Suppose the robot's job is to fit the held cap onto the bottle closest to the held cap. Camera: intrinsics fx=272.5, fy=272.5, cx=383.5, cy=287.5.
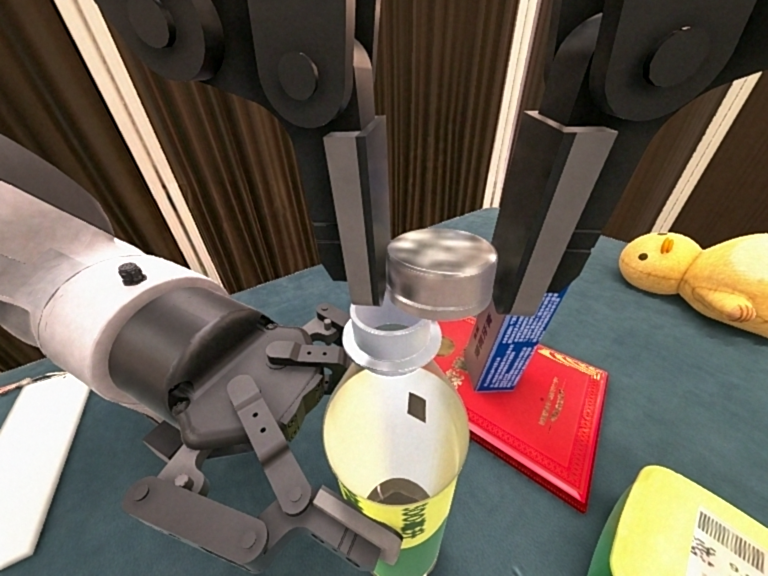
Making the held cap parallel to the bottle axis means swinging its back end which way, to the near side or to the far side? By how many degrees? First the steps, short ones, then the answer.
If it were straight, the held cap would be seen about 55° from end-on
It's seen about 57° from end-on
Its back end leans 57 - 55 = 2° to the far side, so its leading end points to the near side
Answer: 2 degrees to the near side
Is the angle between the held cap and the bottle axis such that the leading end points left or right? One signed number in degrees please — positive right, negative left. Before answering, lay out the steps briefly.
Leading end at (437, 288)
10 mm back along its center line: (439, 255)
If it were straight, that would be at (439, 255)
The difference has a component of 0.0 px right
At about 4.03 px/mm, that's 0.0 / 4.03 = 0.0 mm
Its back end leans asin(0.0 / 10) = 0° that way
Answer: 0
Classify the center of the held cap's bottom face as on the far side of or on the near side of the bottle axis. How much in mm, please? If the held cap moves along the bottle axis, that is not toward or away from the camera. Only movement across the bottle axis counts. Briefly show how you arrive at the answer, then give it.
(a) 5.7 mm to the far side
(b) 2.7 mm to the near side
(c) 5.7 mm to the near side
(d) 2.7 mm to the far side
Leading end at (437, 288), bottle at (390, 305)
Gap along the axis ≈ 8.7 mm
Pushed straight on, it lands at (434, 313)
Its miss has a component of 5.8 px to the near side
Scale that way ≈ 2.13 px/mm
Offset = 5.8 / 2.13 = 2.7 mm
Answer: b
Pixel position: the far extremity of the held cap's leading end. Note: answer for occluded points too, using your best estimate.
(434, 264)
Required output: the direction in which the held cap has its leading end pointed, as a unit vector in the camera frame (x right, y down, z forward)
[0.03, 0.84, 0.54]
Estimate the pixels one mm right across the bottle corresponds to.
3.3
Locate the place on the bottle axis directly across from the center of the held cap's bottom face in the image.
(389, 281)
